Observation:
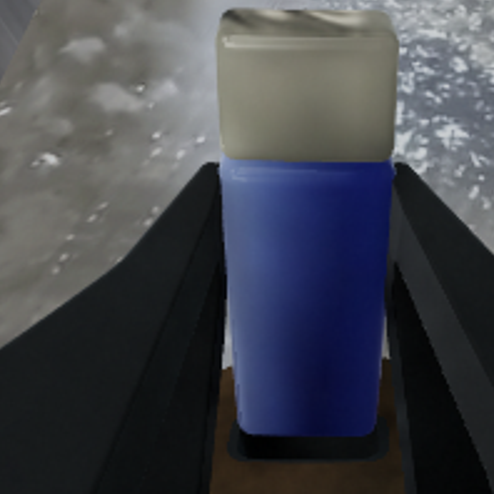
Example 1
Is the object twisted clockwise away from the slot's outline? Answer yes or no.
No
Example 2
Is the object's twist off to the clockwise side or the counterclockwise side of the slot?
counterclockwise
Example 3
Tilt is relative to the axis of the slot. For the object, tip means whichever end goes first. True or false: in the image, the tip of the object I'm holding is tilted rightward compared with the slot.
False
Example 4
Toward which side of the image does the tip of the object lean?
Left
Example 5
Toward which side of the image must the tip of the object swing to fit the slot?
Right
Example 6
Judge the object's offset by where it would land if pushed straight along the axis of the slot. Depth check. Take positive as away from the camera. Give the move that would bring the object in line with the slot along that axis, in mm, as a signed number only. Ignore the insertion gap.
-3.1
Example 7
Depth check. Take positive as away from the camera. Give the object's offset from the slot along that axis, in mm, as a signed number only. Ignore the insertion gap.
+3.1
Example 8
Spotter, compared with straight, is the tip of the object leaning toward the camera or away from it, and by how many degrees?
Away from the camera, 9.0°
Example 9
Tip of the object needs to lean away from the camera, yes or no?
No
